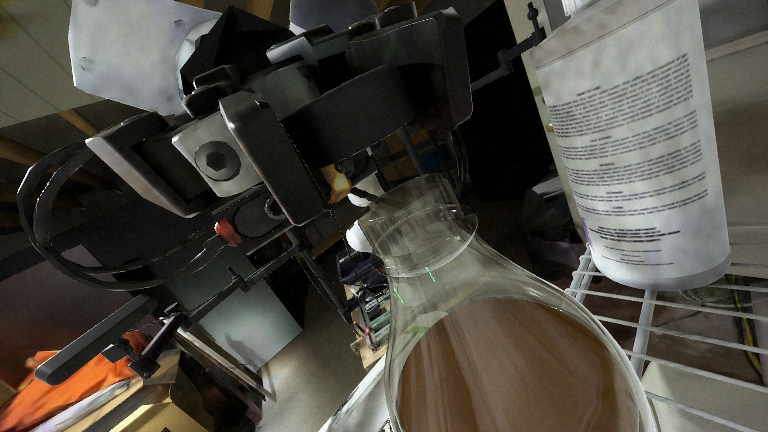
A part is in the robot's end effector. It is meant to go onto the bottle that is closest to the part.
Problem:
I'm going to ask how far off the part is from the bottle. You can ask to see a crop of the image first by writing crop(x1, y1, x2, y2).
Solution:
crop(280, 80, 510, 310)
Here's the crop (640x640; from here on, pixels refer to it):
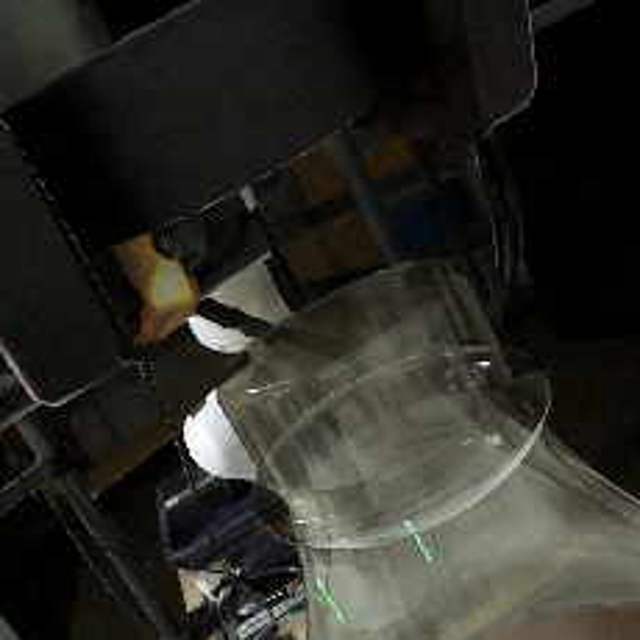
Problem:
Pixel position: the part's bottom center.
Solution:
x=217, y=169
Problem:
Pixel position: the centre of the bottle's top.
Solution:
x=330, y=320
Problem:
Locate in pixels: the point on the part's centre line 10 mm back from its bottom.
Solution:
x=161, y=56
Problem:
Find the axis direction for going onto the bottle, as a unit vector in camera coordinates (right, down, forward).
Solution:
[0.47, 0.84, 0.28]
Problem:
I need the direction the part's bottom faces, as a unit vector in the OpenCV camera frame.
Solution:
[0.42, 0.81, 0.42]
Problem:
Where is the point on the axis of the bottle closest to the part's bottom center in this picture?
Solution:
x=243, y=154
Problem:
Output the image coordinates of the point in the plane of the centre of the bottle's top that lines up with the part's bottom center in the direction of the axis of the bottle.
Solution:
x=300, y=323
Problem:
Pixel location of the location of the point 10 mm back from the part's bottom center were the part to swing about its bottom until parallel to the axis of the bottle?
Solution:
x=159, y=60
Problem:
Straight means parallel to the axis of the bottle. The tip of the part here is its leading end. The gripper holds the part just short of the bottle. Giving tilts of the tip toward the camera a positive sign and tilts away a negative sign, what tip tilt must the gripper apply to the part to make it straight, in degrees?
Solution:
+8°
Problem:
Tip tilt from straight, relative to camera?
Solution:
8° away from the camera.
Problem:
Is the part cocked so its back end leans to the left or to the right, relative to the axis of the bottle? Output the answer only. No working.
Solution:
Right
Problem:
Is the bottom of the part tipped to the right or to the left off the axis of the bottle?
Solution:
Left
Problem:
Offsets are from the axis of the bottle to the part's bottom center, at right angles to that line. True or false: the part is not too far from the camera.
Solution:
False
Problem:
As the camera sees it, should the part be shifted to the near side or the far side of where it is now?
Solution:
the near side
